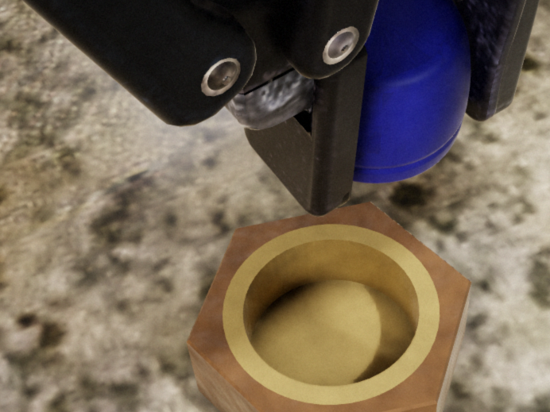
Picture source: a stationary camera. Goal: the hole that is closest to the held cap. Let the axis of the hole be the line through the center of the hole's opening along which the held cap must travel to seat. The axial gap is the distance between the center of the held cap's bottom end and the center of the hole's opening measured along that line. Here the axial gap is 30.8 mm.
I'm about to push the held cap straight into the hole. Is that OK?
Not yet. Swing the held cap's top 3° left and 4° away from the camera, pivoting on its leading end. Move the held cap 8 mm left and 19 mm towards the camera. Then guide it straight in.
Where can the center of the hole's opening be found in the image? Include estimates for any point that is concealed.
(331, 309)
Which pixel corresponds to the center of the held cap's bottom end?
(372, 117)
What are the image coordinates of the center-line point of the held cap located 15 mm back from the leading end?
(377, 56)
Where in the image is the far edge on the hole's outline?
(330, 239)
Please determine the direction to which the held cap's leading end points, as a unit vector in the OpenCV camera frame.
[-0.04, 0.49, 0.87]
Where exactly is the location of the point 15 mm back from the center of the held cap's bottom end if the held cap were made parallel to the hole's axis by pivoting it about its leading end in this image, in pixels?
(372, 52)
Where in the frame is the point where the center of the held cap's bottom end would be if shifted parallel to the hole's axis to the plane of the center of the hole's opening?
(371, 227)
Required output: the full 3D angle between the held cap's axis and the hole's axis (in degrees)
5
